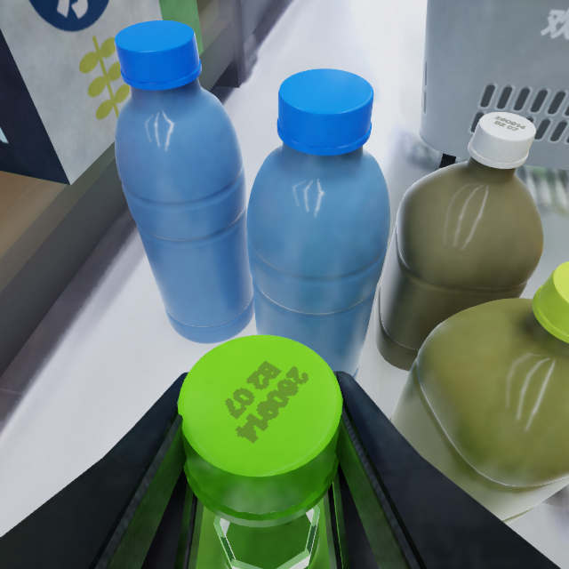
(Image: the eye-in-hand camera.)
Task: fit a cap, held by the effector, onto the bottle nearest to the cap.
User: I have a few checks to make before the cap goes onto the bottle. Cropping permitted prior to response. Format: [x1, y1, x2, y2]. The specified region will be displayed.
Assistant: [120, 269, 420, 569]
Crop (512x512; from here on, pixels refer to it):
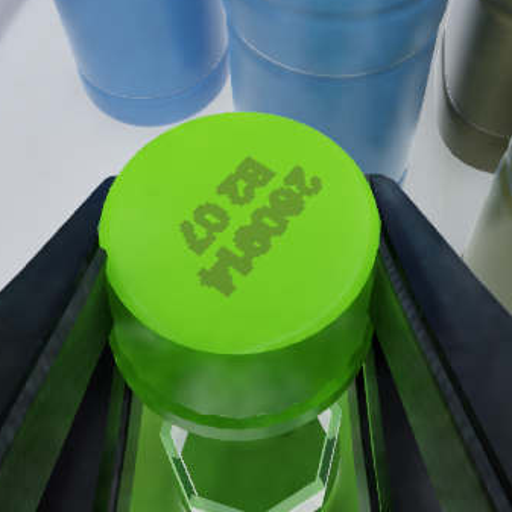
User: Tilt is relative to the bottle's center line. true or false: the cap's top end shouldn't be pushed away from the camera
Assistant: true
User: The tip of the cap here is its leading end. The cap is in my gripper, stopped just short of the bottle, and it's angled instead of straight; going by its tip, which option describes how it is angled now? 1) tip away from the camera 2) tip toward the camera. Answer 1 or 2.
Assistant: 2
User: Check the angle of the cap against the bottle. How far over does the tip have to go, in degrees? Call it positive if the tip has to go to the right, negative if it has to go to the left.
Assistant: +2.8°
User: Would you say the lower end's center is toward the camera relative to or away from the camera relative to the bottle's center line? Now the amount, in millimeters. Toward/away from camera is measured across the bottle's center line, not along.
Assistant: away, 7.5 mm
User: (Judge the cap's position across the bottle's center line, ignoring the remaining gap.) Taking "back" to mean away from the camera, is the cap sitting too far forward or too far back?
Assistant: too far back
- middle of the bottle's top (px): [251, 422]
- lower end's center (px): [242, 298]
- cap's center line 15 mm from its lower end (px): [240, 230]
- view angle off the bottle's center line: 13.5 degrees
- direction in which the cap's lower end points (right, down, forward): [-0.02, 0.73, 0.68]
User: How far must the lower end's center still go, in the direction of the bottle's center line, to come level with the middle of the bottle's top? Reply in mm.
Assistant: Hard to tell from nearly end-on: about 20 to 33 mm. A side view would help.
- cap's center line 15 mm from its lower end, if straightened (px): [235, 245]
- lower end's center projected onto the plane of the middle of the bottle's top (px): [250, 366]
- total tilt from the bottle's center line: 7.0 degrees
